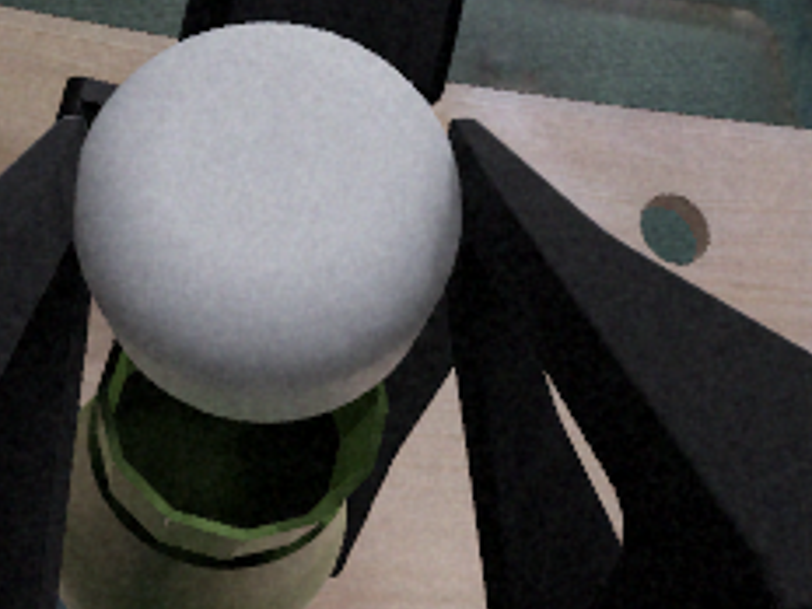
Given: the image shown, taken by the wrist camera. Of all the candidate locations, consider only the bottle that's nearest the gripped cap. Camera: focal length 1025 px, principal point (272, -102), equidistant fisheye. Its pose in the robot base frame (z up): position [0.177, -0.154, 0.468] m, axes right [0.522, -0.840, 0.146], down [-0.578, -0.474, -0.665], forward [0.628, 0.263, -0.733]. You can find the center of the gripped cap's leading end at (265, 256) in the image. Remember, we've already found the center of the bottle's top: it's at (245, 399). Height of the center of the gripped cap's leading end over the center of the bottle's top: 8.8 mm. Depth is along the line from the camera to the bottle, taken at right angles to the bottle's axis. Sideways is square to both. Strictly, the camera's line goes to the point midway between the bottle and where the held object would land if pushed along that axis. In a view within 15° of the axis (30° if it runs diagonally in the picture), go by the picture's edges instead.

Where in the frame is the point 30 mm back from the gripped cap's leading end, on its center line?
(270, 165)
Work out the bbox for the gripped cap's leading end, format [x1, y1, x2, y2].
[95, 105, 435, 423]
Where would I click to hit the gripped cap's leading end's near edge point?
(199, 410)
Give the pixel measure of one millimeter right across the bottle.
7.9
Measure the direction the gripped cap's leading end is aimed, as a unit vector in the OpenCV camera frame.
[-0.02, 0.61, 0.79]
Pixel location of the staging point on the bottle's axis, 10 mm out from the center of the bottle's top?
(255, 379)
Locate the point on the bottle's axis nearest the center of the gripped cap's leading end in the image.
(254, 381)
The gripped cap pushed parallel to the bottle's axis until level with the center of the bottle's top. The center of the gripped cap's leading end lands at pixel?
(256, 280)
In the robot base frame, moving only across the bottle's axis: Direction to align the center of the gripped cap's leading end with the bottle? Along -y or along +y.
-y
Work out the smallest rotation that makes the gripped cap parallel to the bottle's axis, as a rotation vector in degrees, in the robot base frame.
[4, 7, 0]
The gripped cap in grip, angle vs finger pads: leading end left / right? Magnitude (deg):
Left, 1°
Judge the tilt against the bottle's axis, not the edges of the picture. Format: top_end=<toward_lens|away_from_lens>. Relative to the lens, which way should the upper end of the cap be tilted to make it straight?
top_end=away_from_lens
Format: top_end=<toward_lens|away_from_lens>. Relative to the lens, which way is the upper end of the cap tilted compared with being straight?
top_end=toward_lens
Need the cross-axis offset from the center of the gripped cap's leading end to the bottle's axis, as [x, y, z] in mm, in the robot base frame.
[-15.0, -7.7, 0.0]
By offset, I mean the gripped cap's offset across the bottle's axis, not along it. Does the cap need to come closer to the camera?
Yes.
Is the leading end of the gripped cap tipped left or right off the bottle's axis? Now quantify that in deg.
Right, 5°
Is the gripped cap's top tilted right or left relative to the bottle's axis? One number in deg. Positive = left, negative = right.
5
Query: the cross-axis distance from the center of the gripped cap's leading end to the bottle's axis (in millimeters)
17 mm
